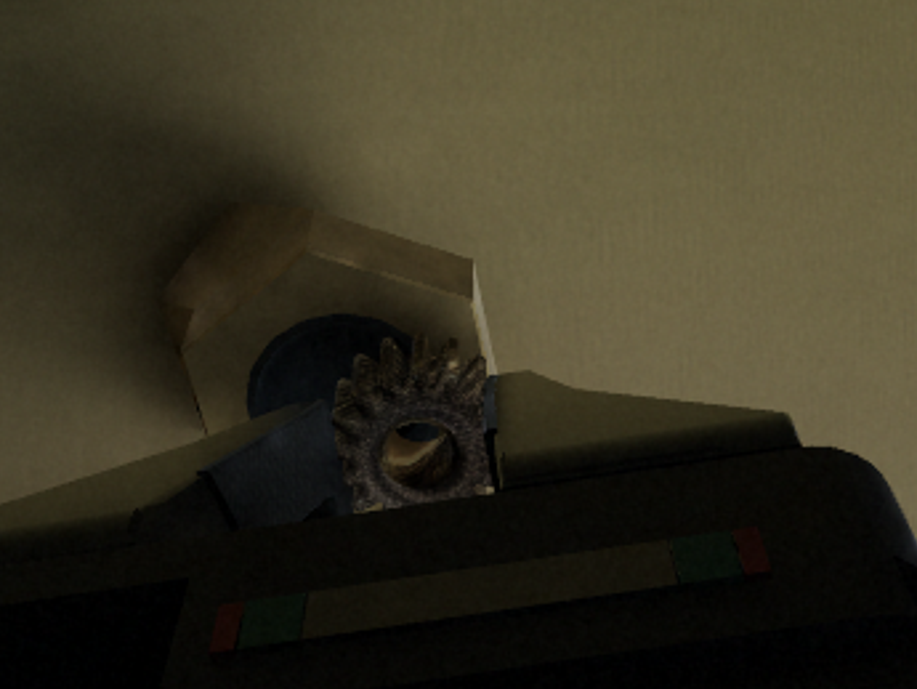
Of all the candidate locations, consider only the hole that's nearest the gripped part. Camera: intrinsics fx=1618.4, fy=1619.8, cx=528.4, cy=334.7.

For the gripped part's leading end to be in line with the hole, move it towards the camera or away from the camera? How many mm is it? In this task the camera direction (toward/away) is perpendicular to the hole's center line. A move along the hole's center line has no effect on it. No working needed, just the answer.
away, 1.3 mm
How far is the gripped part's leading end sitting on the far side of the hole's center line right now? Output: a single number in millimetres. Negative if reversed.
-1.3
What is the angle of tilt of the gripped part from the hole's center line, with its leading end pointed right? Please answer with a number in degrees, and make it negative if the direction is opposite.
1
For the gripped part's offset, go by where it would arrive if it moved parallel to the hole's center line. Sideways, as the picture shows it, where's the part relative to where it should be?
Too far right
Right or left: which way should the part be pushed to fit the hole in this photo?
It should be pushed to the left.
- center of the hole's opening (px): (345, 402)
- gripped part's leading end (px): (420, 413)
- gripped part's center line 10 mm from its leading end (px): (418, 450)
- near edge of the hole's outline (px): (351, 322)
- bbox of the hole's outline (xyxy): [256, 322, 435, 478]
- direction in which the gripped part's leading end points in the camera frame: [-0.04, -0.38, 0.92]
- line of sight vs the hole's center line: 29°
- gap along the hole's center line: 3.4 mm
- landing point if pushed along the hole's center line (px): (421, 399)
